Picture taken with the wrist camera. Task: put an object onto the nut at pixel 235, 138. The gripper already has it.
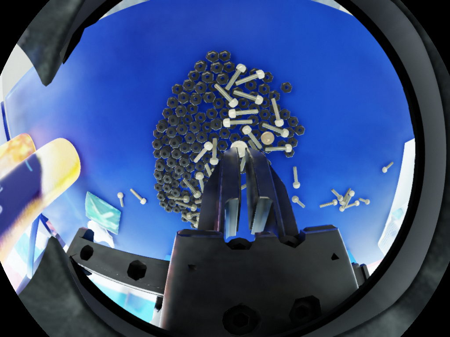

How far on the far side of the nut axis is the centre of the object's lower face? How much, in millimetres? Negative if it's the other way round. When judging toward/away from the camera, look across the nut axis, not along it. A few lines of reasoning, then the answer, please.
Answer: Leading end at (239, 148), nut at (235, 138)
Gap along the axis ≈ 12.7 mm
Pushed straight on, it lands at (238, 142)
Its miss has a component of 4.2 px farther from the camera
Scale that way ≈ 1.29 px/mm
Offset = 4.2 / 1.29 = 3.3 mm
Answer: 3.3

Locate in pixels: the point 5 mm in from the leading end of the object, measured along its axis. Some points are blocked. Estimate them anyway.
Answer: (239, 151)

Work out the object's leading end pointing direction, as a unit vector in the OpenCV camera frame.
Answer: [0.01, -0.50, 0.87]
